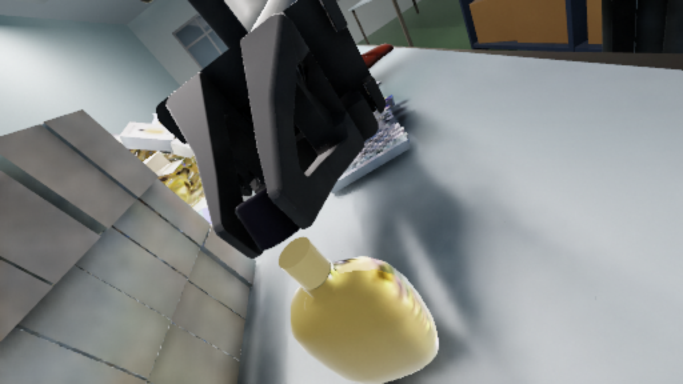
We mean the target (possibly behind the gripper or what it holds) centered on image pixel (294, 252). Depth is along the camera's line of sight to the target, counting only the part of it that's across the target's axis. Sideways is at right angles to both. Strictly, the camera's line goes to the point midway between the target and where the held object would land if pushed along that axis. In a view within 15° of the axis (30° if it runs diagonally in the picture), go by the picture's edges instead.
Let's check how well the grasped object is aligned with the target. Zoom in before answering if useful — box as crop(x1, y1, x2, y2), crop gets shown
crop(200, 170, 340, 310)
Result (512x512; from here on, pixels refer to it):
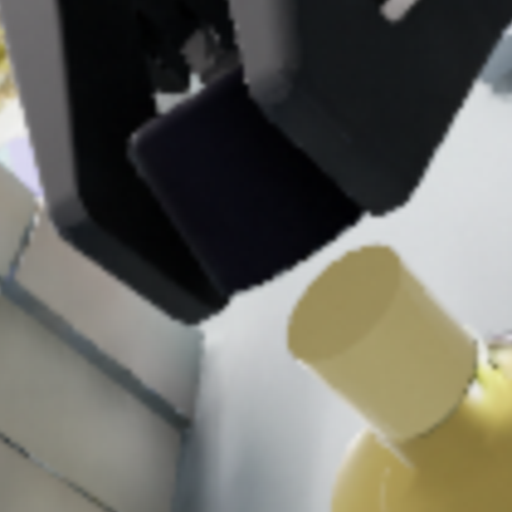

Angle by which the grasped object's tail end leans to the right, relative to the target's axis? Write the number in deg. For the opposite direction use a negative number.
+11

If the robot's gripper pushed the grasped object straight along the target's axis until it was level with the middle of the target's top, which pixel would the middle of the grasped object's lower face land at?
(360, 295)

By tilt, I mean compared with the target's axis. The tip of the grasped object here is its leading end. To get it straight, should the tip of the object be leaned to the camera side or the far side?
Lean it 21° to the far side.

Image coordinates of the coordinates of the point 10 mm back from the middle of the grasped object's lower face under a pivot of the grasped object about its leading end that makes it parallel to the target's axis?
(226, 155)

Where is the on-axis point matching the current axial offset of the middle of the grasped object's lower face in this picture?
(292, 248)

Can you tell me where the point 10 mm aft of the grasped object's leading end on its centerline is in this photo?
(238, 133)

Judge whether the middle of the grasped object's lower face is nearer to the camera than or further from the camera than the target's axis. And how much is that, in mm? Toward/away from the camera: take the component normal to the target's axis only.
nearer, 1.2 mm

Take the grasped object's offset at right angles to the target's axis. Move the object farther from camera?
Yes

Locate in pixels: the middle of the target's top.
(343, 300)

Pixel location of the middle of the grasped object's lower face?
(310, 242)

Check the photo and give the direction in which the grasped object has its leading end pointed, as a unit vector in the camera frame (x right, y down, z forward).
[0.52, 0.85, 0.11]

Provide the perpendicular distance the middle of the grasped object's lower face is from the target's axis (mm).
1.7 mm
